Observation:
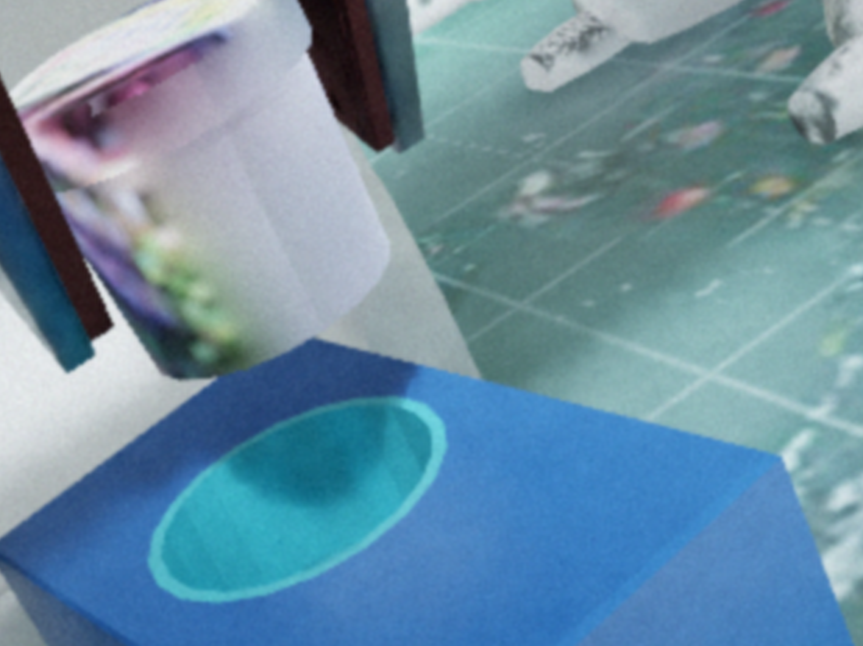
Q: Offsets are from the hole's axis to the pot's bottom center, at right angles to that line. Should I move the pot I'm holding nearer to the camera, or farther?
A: I should move it nearer.

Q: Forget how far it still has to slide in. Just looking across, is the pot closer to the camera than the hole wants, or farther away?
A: farther away

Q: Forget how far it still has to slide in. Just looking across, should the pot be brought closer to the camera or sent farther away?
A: closer

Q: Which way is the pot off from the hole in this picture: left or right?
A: right

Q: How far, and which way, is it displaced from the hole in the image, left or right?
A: 7.1 mm right

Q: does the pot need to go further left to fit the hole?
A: yes
